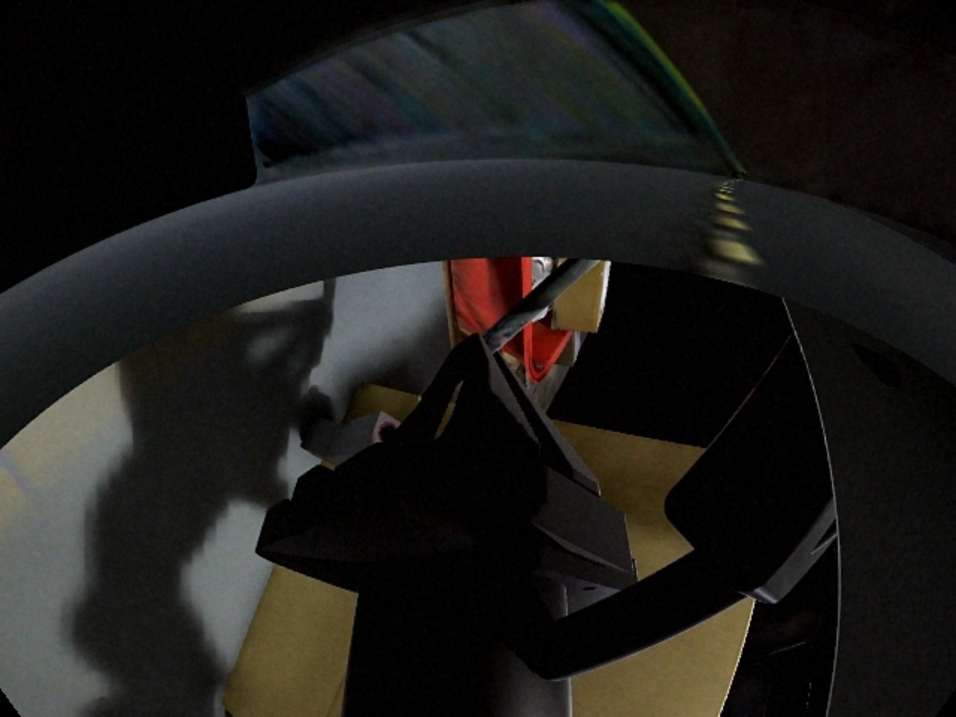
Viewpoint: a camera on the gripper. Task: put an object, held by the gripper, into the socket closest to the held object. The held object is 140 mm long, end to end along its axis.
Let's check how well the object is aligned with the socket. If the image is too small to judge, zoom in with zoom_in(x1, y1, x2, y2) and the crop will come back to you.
zoom_in(340, 330, 490, 480)
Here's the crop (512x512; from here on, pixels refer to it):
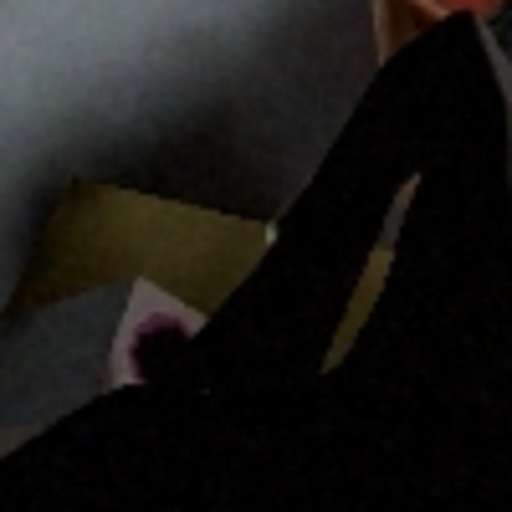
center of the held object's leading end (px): [284, 244]
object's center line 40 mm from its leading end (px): [502, 51]
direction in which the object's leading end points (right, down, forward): [-0.71, 0.62, 0.32]
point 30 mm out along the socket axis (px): [294, 324]
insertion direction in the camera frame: [-0.71, 0.28, 0.65]
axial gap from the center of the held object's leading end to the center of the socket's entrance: 26 mm
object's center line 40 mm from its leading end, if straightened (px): [504, 169]
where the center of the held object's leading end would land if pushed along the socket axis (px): [177, 279]
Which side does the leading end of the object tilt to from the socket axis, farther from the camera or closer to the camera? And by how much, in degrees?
closer, 18.0°
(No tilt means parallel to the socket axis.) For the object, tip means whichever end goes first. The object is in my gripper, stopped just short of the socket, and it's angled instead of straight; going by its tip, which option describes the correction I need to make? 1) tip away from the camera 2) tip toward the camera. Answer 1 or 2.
1
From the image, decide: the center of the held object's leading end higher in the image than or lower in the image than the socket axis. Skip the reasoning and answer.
higher
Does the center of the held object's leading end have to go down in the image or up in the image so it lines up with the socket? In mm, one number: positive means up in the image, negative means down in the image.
-10
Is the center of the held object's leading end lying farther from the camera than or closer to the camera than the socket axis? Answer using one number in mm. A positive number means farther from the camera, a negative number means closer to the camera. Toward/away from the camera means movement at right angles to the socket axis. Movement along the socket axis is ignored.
6
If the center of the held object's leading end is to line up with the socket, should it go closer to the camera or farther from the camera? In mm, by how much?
closer, 6 mm
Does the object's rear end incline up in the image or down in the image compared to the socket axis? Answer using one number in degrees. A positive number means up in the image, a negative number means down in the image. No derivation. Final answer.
20.8
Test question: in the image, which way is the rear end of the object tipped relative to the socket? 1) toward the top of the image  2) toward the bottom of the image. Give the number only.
1
